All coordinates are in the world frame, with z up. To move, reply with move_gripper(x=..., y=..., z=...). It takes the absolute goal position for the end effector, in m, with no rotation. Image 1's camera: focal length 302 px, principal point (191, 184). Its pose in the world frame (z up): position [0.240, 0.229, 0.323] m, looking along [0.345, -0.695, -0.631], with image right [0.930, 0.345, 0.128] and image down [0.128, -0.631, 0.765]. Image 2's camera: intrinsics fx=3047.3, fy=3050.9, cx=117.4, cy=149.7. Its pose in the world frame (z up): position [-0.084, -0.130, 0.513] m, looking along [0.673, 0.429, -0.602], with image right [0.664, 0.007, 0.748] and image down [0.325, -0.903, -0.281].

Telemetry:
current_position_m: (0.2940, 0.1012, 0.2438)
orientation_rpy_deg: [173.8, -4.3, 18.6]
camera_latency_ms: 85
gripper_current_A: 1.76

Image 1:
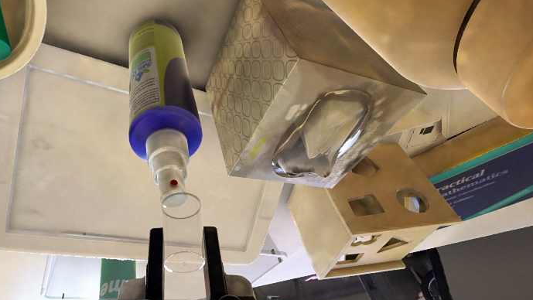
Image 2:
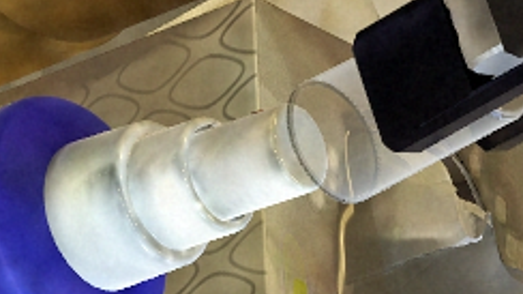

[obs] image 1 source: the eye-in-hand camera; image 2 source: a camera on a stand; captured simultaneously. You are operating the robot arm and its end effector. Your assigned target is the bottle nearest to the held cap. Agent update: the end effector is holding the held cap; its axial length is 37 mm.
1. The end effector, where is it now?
(0.2940, 0.1012, 0.2438)
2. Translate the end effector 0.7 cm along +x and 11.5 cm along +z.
move_gripper(x=0.3010, y=0.1012, z=0.3588)
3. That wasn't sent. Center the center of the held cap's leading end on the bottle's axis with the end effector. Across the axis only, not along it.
move_gripper(x=0.2902, y=0.1003, z=0.2438)
